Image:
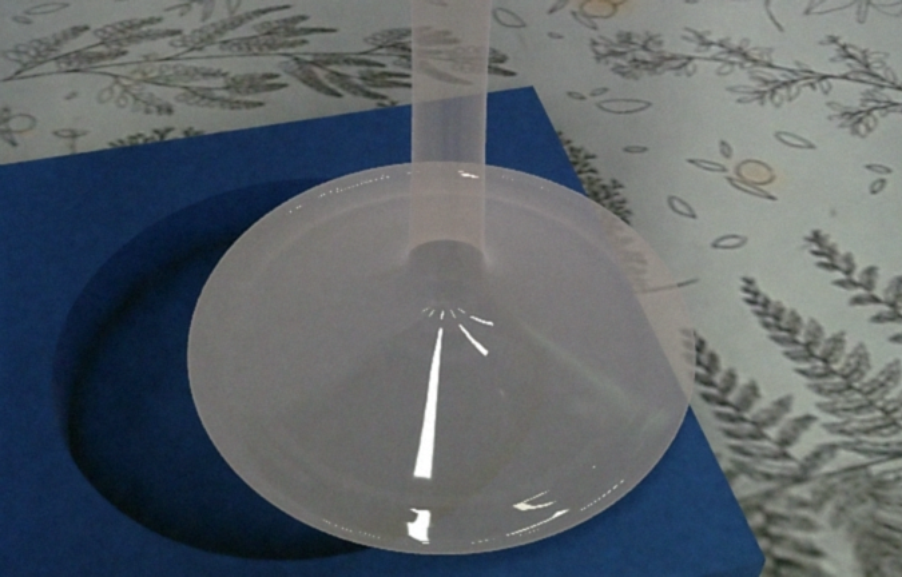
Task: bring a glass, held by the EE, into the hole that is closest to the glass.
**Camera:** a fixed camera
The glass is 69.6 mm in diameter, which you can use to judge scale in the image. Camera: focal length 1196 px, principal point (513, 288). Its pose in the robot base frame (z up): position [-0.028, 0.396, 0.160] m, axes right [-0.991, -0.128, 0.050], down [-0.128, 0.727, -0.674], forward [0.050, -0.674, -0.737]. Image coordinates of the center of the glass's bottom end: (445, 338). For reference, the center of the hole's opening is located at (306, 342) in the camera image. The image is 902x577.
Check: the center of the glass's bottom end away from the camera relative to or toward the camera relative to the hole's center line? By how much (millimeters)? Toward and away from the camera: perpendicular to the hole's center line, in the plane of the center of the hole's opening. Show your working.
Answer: Lower end at (445, 338), hole at (306, 342)
Gap along the axis ≈ 6.1 mm
Pushed straight in, it lands at (444, 365)
Its miss has a component of 31.0 px toward the camera
Scale that way ≈ 5.37 px/mm
Offset = 31.0 / 5.37 = 5.8 mm
So: toward, 5.8 mm
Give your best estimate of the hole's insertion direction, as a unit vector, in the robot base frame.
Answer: [0.00, 0.00, -1.00]
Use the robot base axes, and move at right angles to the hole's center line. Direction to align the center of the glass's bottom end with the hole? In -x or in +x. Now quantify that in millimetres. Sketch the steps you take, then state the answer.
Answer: Move right ≈ -19.6 mm, along [-0.97, -0.25, 0.00]
Move away from the camera ≈ 5.8 mm, along [0.25, -0.97, 0.00]
x: -19.6 × -0.97 + 5.8 × 0.25 = 20.5 mm
So: +x, 20.5 mm
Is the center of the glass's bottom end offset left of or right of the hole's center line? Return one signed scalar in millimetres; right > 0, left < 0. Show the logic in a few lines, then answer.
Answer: Lower end at (445, 338), hole at (306, 342)
Gap along the axis ≈ 6.1 mm
Pushed straight in, it lands at (444, 365)
Its miss has a component of 136.8 px right
Scale that way ≈ 6.98 px/mm
Offset = 136.8 / 6.98 = 19.6 mm
So: 19.6
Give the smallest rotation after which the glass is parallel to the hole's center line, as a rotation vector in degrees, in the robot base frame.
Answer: [0, 0, 0]
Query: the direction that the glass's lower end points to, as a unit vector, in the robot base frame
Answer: [0.00, 0.01, -1.00]
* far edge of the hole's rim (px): (305, 178)
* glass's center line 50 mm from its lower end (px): (449, 41)
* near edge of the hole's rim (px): (307, 559)
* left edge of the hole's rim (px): (53, 357)
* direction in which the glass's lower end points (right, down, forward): [-0.05, 0.68, 0.73]
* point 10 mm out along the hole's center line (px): (300, 296)
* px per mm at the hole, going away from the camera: 5.3
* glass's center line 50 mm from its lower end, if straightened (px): (448, 43)
